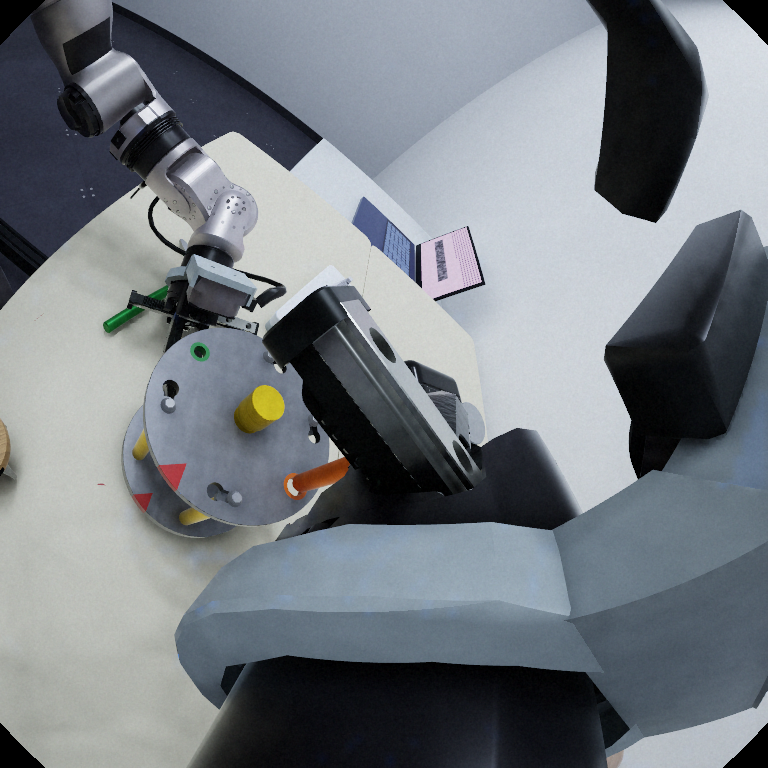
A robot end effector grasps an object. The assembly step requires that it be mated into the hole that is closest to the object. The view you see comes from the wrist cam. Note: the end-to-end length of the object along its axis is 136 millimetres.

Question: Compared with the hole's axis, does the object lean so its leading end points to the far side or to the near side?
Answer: Far side
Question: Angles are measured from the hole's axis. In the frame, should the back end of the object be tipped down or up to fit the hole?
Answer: up
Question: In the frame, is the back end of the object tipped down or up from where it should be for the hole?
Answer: down
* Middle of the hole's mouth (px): (295, 486)
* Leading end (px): (298, 483)
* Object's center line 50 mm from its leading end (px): (340, 470)
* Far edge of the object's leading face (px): (304, 481)
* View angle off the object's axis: 28°
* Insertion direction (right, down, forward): [-0.72, 0.41, 0.56]
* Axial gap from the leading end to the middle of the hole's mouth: 3 mm
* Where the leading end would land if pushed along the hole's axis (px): (295, 484)
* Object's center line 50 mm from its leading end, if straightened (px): (348, 464)
